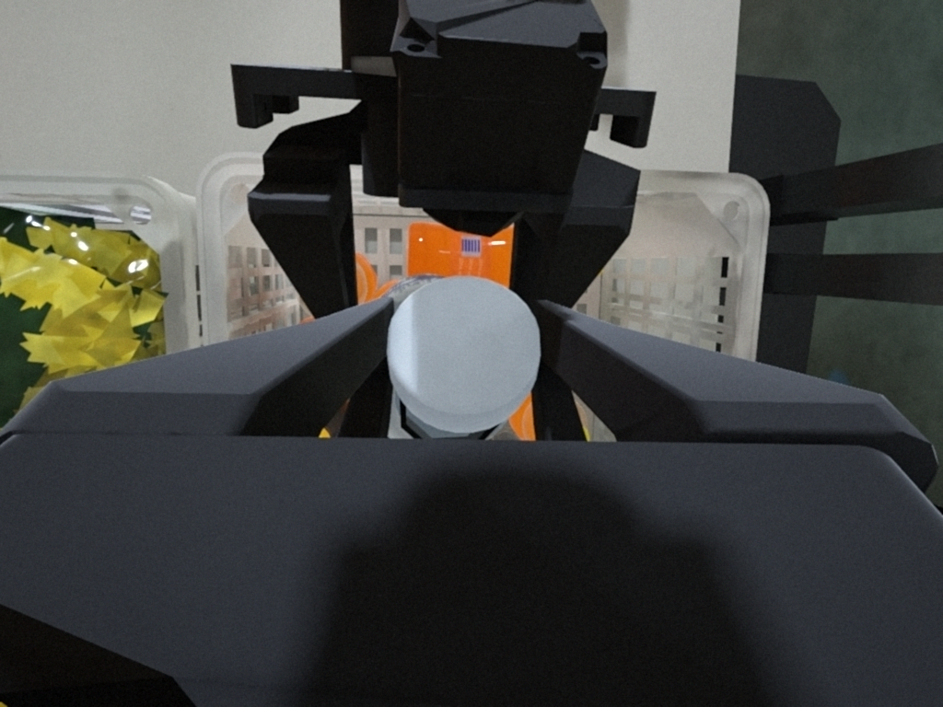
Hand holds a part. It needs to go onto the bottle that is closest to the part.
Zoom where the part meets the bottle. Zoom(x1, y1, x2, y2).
zoom(300, 170, 610, 480)
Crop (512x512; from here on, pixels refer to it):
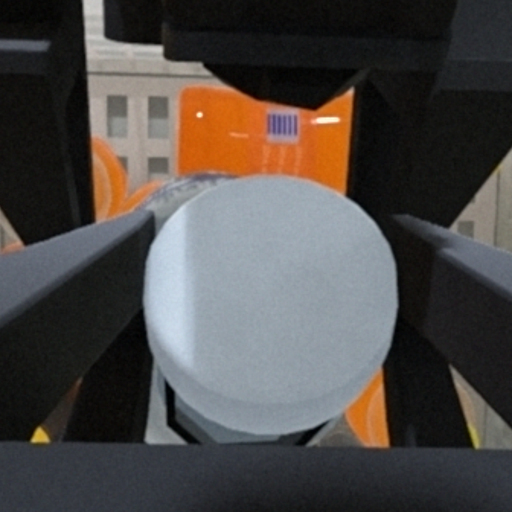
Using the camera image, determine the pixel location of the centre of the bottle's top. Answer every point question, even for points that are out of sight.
(249, 387)
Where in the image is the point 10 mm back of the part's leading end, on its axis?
(271, 286)
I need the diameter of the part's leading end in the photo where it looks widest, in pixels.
238 px
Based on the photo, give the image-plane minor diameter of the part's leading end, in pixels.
216 px
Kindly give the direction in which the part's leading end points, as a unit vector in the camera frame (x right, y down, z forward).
[-0.04, 0.43, 0.90]
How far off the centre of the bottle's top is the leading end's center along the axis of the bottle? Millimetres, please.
Unclear when looking along the axis: roughly 0 to 14 mm. A side view would help.
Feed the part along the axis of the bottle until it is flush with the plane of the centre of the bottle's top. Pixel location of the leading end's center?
(261, 308)
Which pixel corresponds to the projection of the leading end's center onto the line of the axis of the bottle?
(256, 406)
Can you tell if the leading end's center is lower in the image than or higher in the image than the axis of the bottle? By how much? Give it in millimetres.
higher, 11 mm
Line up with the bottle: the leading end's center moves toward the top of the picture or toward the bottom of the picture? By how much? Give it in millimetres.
down, 11 mm
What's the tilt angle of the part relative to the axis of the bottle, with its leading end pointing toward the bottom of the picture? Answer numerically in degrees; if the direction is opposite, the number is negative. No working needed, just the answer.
34
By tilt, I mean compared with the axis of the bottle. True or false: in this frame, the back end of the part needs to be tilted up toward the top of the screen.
False
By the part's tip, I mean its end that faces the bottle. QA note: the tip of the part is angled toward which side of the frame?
Right
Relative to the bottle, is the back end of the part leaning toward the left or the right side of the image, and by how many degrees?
Toward the left side, 4 degrees
